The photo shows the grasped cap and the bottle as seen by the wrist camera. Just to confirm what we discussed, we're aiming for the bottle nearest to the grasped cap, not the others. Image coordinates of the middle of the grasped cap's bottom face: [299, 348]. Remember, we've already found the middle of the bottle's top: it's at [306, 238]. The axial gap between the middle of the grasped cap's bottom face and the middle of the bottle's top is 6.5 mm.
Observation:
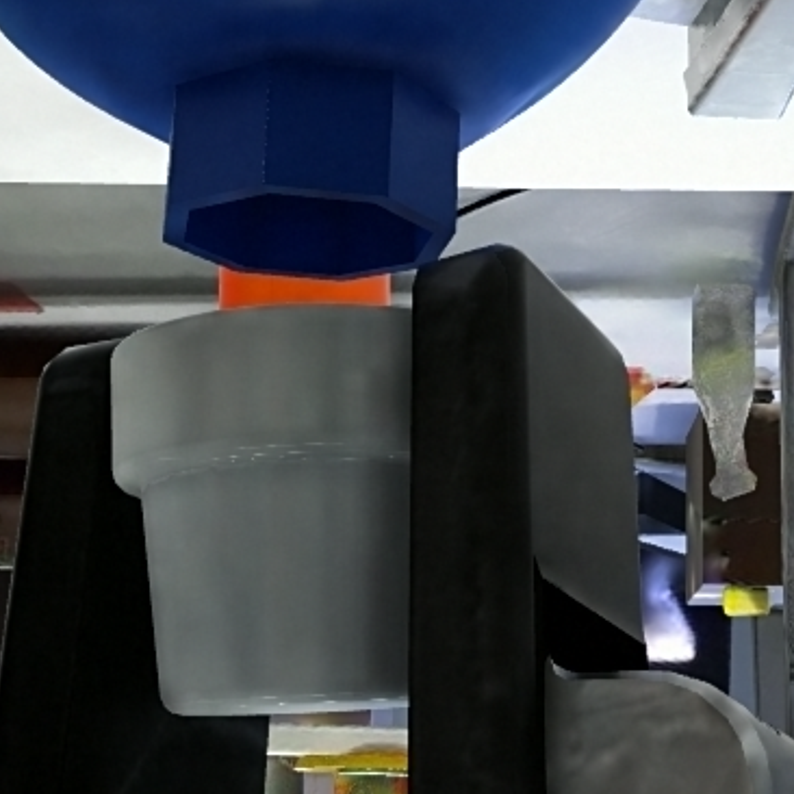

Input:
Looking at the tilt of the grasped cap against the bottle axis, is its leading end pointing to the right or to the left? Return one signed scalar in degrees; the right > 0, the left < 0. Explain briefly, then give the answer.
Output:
Leading end at [299, 348]
20 mm back along its center line: [309, 650]
If it were straight, that would be at [285, 650]
The difference has a component of 23.9 px to the right
At about 15.58 px/mm, that's 23.9 / 15.58 = 1.5 mm
Its tail end leans asin(1.5 / 20) = 4° that way, so its leading end points to the left
Answer: -4
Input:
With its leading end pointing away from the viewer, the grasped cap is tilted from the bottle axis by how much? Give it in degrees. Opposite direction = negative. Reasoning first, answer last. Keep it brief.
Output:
If it were straight, the grasped cap would be seen about 75° from end-on
It's seen about 77° from end-on
Its tail end leans 77 - 75 = 2° away from the viewer, so its leading end points toward the viewer
Answer: -2
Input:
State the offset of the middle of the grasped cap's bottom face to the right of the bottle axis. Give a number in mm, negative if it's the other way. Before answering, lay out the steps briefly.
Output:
Leading end at [299, 348], bottle at [306, 238]
Gap along the axis ≈ 6.5 mm
Pushed straight on, it lands at [304, 256]
Its miss has a component of 1.7 px to the left
Scale that way ≈ 15.02 px/mm
Offset = 1.7 / 15.02 = 0.1 mm
Answer: -0.1
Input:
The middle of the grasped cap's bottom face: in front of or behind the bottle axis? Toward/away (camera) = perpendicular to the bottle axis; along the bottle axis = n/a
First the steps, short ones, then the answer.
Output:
Leading end at [299, 348], bottle at [306, 238]
Gap along the axis ≈ 6.5 mm
Pushed straight on, it lands at [304, 256]
Its miss has a component of 17.9 px away from the viewer
Scale that way ≈ 4.73 px/mm
Offset = 17.9 / 4.73 = 3.8 mm
Answer: behind
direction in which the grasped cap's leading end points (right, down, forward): [-0.04, -0.98, 0.20]
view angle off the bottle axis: 71°
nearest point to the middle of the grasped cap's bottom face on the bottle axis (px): [302, 333]
